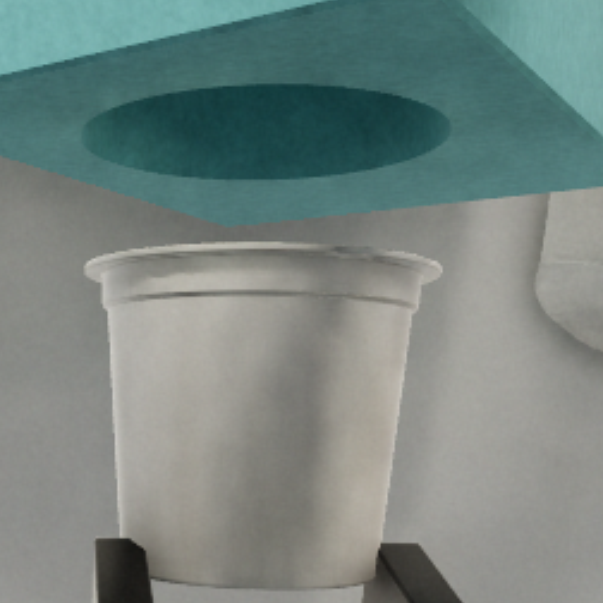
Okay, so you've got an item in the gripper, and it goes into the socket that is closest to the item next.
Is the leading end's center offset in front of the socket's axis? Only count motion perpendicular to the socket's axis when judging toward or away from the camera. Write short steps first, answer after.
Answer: Leading end at (258, 270), socket at (261, 139)
Gap along the axis ≈ 19.9 mm
Pushed straight in, it lands at (263, 127)
Its miss has a component of 12.3 px toward the viewer
Scale that way ≈ 1.81 px/mm
Offset = 12.3 / 1.81 = 6.8 mm
=> Yes

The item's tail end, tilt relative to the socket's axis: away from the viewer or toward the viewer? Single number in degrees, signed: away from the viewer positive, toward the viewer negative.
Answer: 0

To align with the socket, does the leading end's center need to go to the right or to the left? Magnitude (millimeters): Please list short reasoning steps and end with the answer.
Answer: Leading end at (258, 270), socket at (261, 139)
Gap along the axis ≈ 19.9 mm
Pushed straight in, it lands at (263, 127)
Its miss has a component of 2.2 px to the right
Scale that way ≈ 6.97 px/mm
Offset = 2.2 / 6.97 = 0.3 mm
=> Left, 0.3 mm

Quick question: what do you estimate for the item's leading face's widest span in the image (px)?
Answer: 356 px

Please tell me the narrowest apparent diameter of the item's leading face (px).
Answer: 49 px

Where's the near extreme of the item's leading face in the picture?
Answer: (260, 241)

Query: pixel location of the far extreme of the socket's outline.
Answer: (260, 180)

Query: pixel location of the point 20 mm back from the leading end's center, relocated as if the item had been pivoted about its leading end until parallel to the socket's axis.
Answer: (254, 410)
